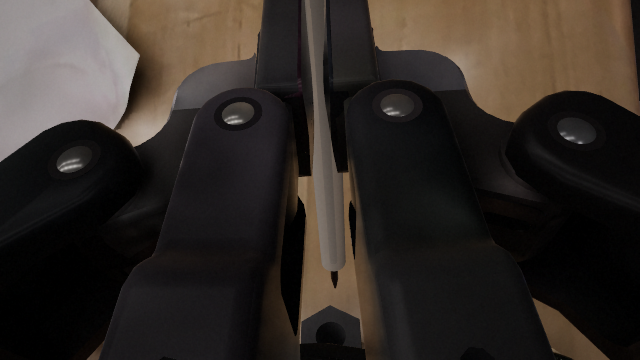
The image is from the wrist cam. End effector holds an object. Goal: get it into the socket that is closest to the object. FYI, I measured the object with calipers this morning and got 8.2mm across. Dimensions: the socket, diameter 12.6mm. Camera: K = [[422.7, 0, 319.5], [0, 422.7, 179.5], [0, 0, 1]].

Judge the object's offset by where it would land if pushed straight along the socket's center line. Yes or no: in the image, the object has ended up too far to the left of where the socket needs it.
No
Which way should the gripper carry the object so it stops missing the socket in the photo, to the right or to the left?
It should carry it to the left.
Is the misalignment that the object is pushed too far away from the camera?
Yes
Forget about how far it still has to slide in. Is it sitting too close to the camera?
No
